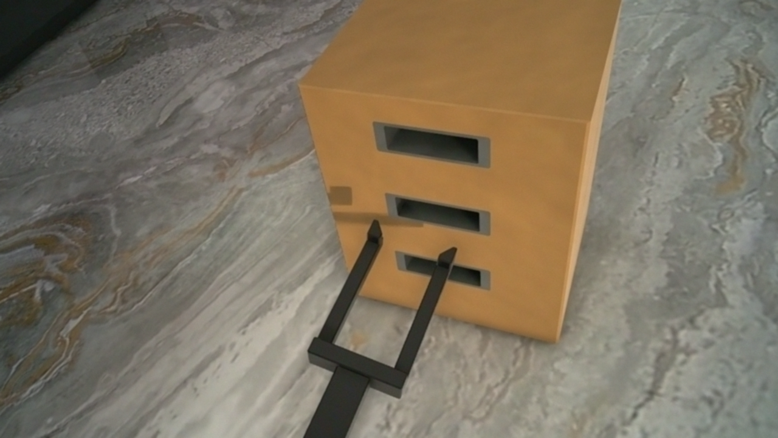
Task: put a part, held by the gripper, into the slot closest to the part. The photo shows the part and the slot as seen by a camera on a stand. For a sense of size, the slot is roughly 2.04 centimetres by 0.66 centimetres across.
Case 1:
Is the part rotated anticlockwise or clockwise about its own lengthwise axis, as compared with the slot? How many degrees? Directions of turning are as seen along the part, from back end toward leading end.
Clockwise, 12°
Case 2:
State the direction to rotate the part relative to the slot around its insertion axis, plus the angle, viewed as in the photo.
counterclockwise, 12°
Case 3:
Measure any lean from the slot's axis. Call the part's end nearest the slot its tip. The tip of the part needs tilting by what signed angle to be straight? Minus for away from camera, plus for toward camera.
-5°
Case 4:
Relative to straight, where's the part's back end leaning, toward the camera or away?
It's leaning away from the camera.
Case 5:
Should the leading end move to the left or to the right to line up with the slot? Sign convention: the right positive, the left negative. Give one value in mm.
2
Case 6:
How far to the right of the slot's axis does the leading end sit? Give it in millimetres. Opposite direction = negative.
-2
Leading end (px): [414, 239]
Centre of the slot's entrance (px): [437, 214]
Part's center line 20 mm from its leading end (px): [380, 314]
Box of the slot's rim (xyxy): [394, 196, 479, 232]
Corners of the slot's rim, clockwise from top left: [394, 196], [479, 212], [479, 232], [397, 216]
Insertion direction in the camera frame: [0.36, -0.70, 0.61]
